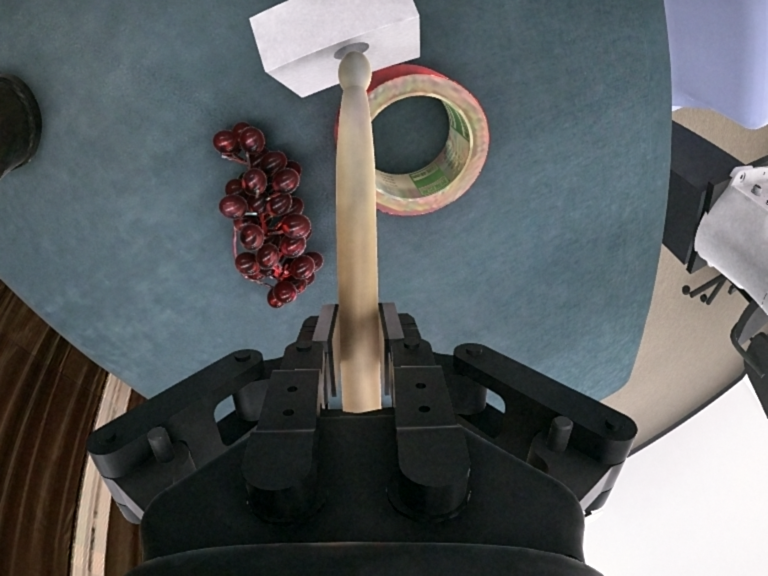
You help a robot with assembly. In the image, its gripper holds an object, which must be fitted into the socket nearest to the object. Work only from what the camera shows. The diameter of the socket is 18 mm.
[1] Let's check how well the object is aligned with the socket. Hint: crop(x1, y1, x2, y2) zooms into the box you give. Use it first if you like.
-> crop(270, 10, 450, 190)
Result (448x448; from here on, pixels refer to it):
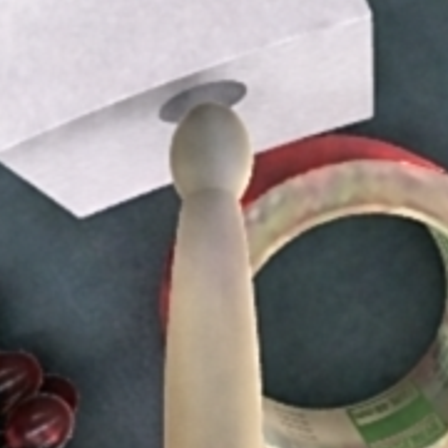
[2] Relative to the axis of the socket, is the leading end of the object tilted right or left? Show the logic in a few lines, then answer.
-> Leading end at (211, 105)
50 mm back along its center line: (212, 351)
If it were straight, that would be at (296, 350)
The difference has a component of 77.9 px left
At about 5.78 px/mm, that's 77.9 / 5.78 = 13.5 mm
Its tail end leans asin(13.5 / 50) = 16° that way, so its leading end points right
Answer: right
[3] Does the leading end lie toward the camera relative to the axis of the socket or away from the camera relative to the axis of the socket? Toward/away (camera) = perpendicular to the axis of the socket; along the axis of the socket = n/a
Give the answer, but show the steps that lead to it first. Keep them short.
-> Leading end at (211, 105), socket at (202, 102)
Gap along the axis ≈ 5.4 mm
Pushed straight in, it lands at (202, 82)
Its miss has a component of 19.4 px toward the camera
Scale that way ≈ 1.95 px/mm
Offset = 19.4 / 1.95 = 9.9 mm
Answer: toward
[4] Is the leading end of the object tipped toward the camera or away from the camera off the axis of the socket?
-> away
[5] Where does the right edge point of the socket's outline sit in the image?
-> (247, 88)
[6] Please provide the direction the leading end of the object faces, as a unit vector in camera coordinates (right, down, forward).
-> [-0.02, -1.00, -0.03]
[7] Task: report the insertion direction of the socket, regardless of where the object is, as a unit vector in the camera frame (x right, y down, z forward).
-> [-0.31, -0.93, -0.22]
